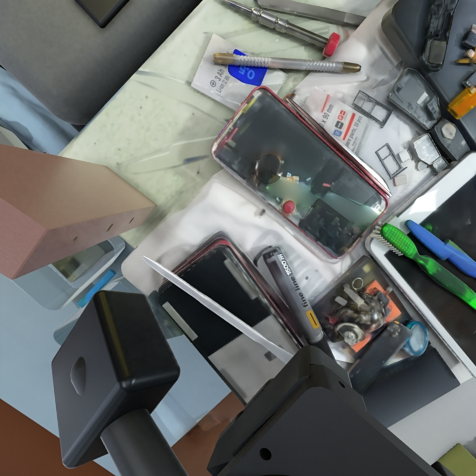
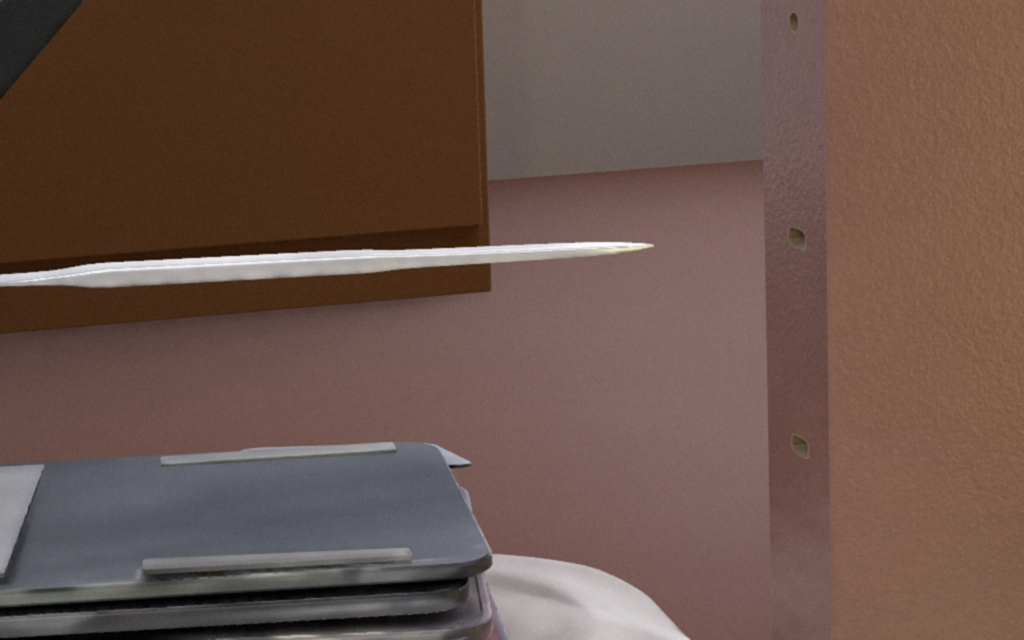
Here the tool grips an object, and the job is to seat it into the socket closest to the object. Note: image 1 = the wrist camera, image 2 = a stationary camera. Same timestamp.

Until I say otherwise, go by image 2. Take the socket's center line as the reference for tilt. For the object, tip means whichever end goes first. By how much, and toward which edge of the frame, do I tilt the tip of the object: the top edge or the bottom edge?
3° toward the top edge
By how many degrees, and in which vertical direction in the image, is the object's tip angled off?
3° down
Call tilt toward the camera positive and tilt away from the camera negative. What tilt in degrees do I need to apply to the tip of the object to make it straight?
+3°
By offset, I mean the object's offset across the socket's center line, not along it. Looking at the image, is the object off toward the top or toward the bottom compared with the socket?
It's off toward the top of the image.
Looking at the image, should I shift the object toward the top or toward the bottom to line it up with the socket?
Shift it toward the bottom of the image.
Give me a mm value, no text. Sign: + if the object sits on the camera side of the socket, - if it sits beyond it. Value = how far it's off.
-2.3
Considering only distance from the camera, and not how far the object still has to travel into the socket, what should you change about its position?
Move it closer to the camera
